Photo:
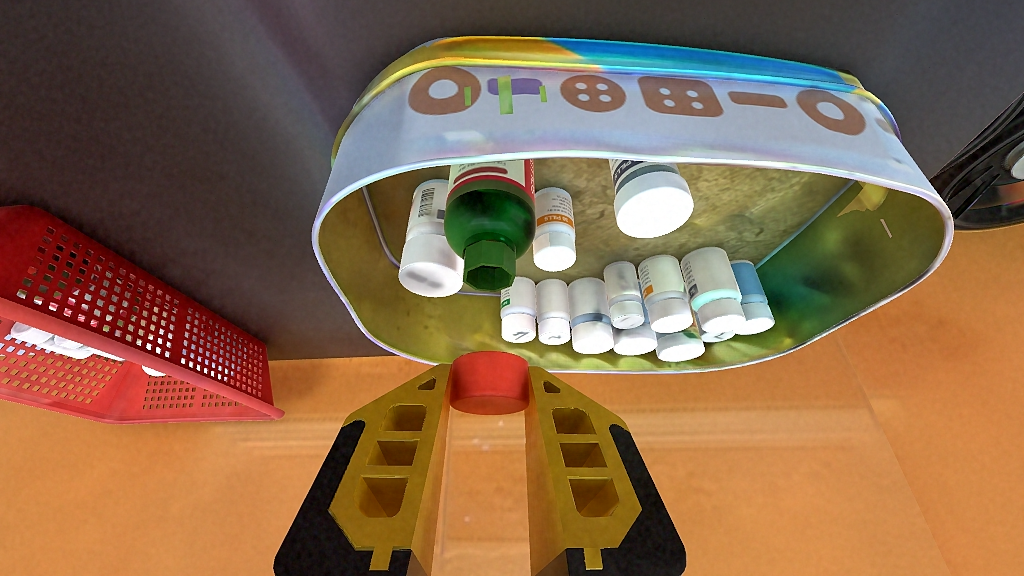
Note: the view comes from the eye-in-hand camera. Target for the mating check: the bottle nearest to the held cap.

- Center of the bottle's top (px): (489, 278)
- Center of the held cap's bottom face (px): (490, 364)
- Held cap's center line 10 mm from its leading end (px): (490, 392)
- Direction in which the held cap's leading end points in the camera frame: [0.00, -0.85, 0.52]
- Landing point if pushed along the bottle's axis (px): (493, 278)
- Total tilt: 0 deg
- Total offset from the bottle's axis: 1.8 mm
